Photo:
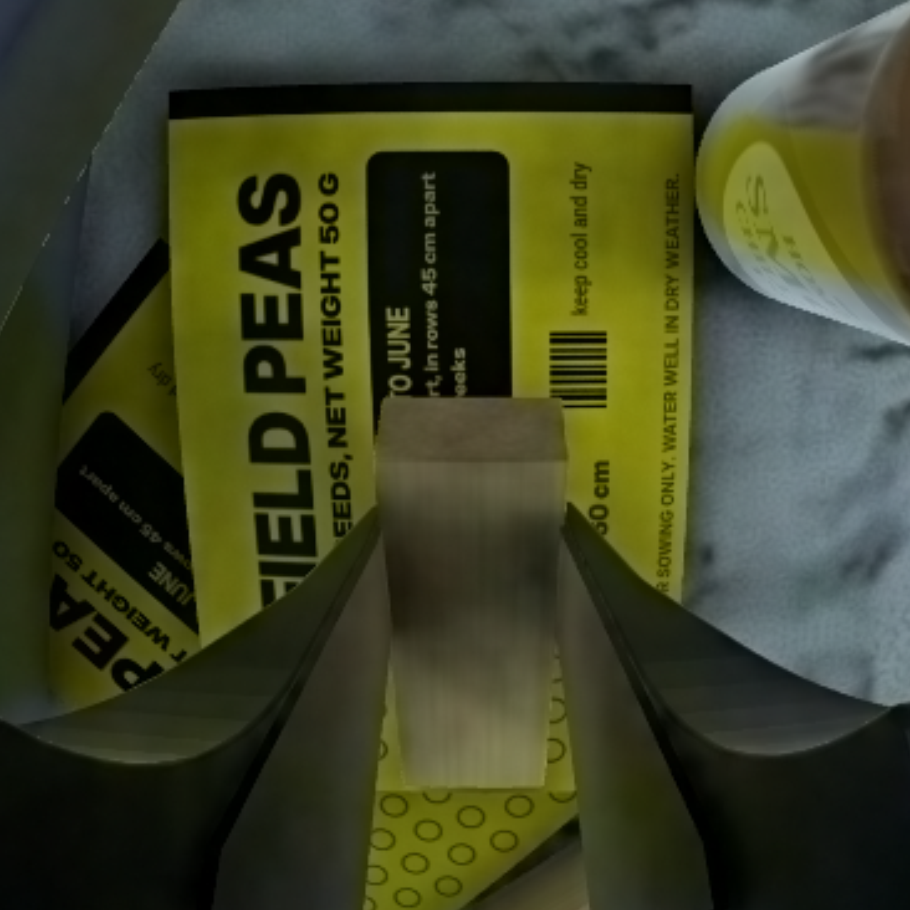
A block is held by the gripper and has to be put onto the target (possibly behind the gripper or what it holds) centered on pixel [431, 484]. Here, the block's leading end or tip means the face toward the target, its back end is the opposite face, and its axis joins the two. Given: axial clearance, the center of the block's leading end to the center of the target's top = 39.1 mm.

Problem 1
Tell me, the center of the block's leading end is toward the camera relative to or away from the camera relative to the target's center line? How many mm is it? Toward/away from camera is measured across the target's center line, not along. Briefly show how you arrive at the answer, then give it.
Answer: Leading end at [473, 587], target at [431, 484]
Gap along the axis ≈ 39.1 mm
Pushed straight on, it lands at [477, 513]
Its miss has a component of 22.0 px away from the camera
Scale that way ≈ 4.73 px/mm
Offset = 22.0 / 4.73 = 4.7 mm
=> 4.7 mm away
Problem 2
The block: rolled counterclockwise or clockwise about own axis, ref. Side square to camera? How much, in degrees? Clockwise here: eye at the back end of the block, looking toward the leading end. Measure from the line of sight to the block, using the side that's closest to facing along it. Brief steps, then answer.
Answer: Across its leading end, its midline runs from [396, 586] to [551, 586]
Square to the camera, that would run from [396, 585] to [551, 587]
So it's rolled about 1° counterclockwise
=> 1° counterclockwise
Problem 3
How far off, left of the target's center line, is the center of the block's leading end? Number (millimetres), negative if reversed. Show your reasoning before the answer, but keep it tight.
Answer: Leading end at [473, 587], target at [431, 484]
Gap along the axis ≈ 39.1 mm
Pushed straight on, it lands at [477, 513]
Its miss has a component of 49.5 px right
Scale that way ≈ 4.99 px/mm
Offset = 49.5 / 4.99 = 9.9 mm
=> -9.9
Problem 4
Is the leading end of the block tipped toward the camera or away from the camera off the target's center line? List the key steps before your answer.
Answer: Leading end at [473, 587]
10 mm back along its center line: [472, 632]
If it were straight, that would be at [472, 611]
The difference has a component of 22.0 px away from the camera
At about 5.83 px/mm, that's 22.0 / 5.83 = 3.8 mm
Its back end leans asin(3.8 / 10) = 22° that way, so its leading end points toward the camera
=> Toward
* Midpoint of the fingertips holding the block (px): [464, 522]
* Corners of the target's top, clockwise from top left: [165, 119], [692, 106], [669, 788], [216, 783]
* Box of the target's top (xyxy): [165, 106, 692, 788]
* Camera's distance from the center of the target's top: 19.5 cm
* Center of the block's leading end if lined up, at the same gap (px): [416, 552]
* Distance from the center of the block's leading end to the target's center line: 11.0 mm
